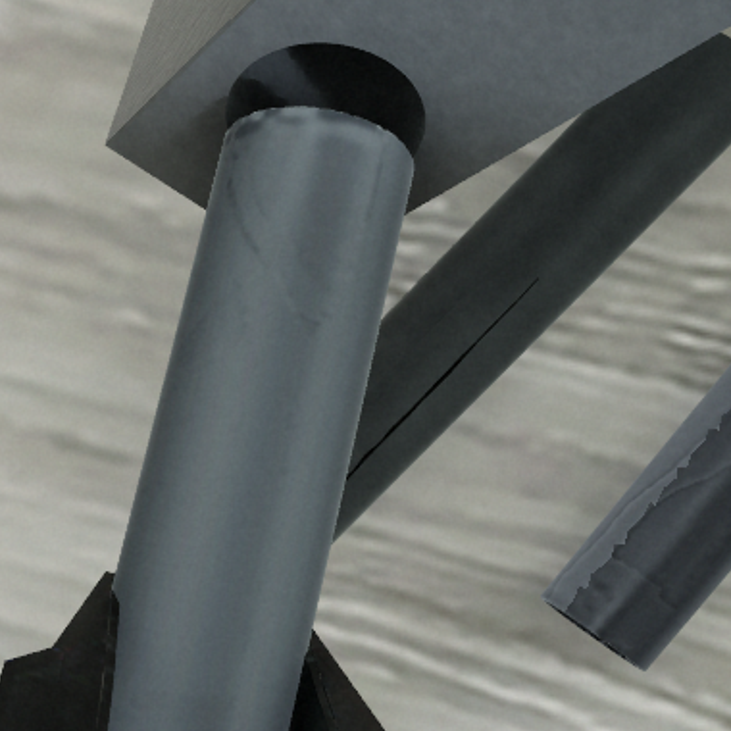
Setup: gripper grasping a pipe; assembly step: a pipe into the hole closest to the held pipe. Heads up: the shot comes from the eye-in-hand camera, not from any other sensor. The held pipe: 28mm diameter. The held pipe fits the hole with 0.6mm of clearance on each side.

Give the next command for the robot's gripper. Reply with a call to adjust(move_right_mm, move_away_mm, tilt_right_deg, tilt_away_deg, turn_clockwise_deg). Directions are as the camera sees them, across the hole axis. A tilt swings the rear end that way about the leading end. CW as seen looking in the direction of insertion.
adjust(-0.3, -1.6, 1, -16, 0)
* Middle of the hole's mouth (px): (322, 123)
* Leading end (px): (317, 155)
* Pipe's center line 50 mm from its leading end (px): (240, 480)
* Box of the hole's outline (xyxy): [225, 42, 425, 190]
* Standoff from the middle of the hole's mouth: 4.8 mm
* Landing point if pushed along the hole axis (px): (322, 131)
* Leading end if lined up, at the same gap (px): (317, 147)
